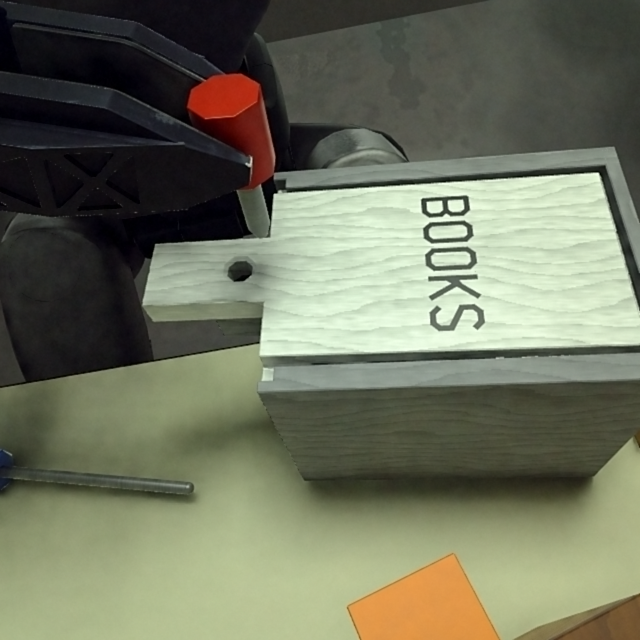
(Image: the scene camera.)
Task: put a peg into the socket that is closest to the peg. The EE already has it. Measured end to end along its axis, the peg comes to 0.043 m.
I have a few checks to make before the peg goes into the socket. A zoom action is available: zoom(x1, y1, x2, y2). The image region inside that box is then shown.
zoom(200, 170, 340, 310)
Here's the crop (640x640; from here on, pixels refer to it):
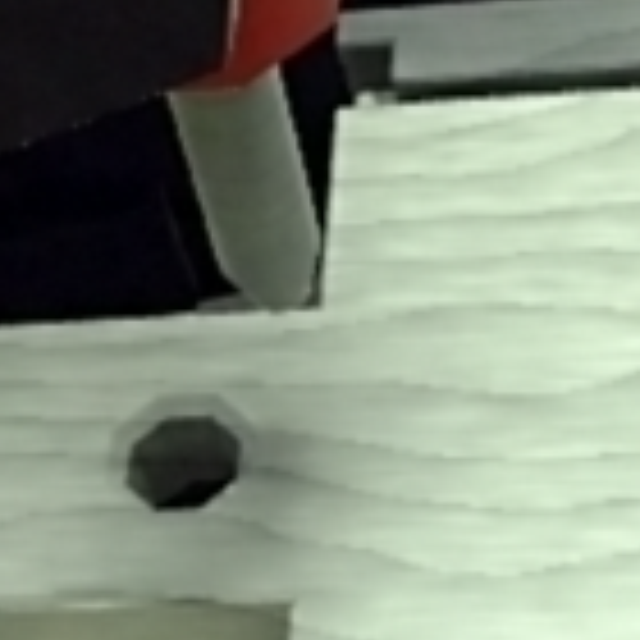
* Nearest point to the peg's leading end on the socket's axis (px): (135, 347)
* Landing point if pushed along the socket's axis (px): (317, 405)
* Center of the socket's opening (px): (179, 453)
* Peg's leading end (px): (282, 296)
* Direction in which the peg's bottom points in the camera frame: [0.11, 0.56, 0.82]
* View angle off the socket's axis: 38.6 degrees
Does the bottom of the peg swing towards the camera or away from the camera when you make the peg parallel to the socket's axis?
Away
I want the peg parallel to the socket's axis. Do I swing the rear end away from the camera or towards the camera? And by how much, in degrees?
Towards, 3.2 degrees
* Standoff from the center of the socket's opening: 11 mm
